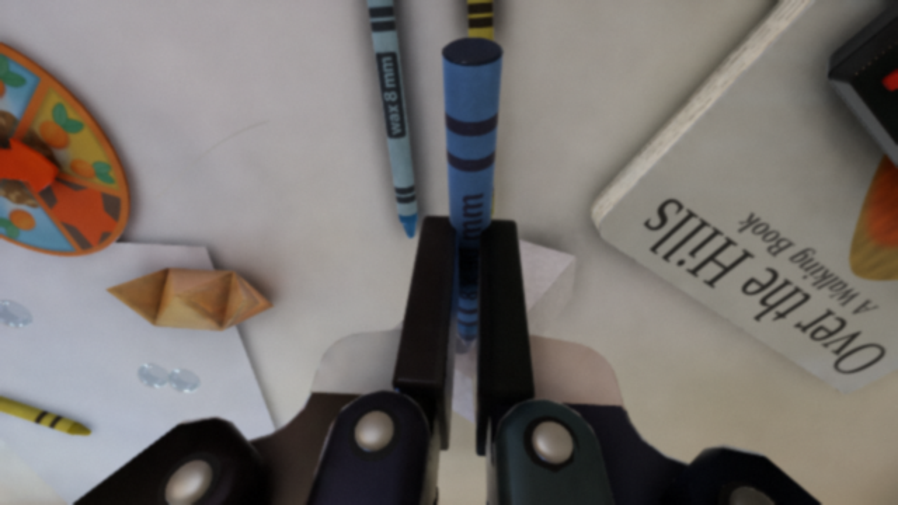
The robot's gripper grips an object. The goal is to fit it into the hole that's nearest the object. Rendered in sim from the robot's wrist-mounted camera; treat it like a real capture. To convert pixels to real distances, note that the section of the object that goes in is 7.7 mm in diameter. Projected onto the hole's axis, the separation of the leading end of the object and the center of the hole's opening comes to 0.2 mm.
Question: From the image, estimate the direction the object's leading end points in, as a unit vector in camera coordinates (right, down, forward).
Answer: [0.03, 0.62, 0.78]

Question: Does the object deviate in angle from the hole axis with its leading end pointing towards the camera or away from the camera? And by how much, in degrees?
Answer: Away, 19°

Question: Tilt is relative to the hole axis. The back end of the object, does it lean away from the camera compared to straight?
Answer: No

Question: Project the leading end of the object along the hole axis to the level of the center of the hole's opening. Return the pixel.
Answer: (468, 343)

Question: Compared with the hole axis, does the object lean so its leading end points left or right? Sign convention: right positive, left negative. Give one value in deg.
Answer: -2

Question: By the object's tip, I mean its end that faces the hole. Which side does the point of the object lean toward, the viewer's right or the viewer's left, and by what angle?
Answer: The viewer's left, 2°

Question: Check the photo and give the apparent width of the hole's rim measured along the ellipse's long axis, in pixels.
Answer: 30 px

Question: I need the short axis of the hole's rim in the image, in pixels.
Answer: 22 px

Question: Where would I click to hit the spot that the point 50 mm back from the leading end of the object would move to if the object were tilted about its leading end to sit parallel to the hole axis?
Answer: (458, 189)

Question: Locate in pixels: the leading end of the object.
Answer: (468, 343)

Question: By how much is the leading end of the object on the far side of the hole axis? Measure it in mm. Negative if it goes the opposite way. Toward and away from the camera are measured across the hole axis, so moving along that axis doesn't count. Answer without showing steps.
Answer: -0.6

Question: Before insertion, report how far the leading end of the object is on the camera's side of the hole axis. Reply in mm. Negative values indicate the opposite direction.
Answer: 0.6

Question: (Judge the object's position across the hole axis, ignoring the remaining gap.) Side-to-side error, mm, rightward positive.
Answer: 2.2 mm

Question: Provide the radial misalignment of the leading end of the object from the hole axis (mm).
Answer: 2.3 mm
